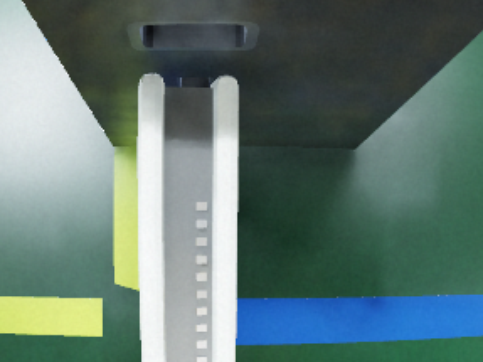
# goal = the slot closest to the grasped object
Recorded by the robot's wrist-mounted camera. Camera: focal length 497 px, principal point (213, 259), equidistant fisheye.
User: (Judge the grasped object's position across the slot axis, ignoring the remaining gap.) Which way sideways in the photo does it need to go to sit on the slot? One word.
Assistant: right
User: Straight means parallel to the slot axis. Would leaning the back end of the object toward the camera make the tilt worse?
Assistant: No
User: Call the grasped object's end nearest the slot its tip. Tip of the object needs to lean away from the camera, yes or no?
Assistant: Yes
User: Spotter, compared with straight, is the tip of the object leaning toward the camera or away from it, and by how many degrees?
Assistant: Toward the camera, 12.9°
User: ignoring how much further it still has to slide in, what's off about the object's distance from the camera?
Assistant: it's too far
